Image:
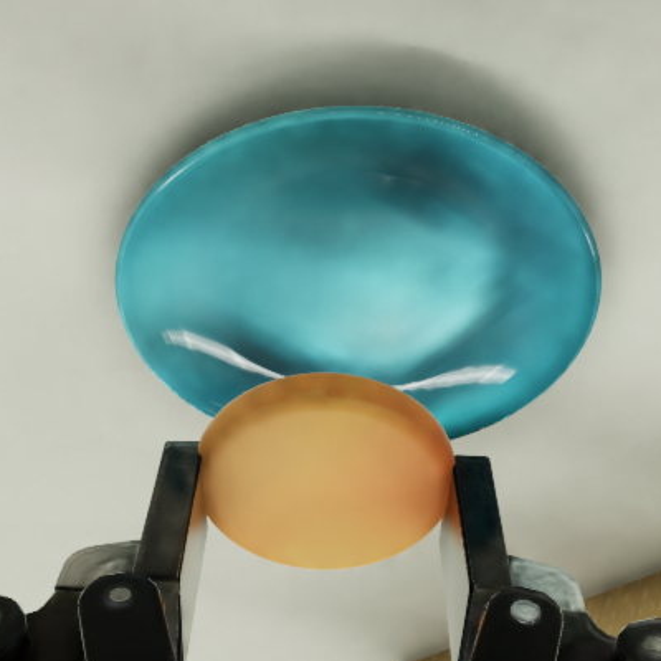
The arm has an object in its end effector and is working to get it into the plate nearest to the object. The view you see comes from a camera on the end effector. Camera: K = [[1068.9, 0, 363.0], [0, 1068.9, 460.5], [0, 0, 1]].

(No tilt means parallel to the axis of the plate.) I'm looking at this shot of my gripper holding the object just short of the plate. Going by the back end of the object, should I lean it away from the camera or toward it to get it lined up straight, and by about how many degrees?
Away from the camera, 10°

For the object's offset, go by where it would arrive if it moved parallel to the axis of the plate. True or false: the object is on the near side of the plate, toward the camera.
True

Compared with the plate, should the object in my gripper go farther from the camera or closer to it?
It should go farther from the camera.

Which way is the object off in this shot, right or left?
It's off to the left.

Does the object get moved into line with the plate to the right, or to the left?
right
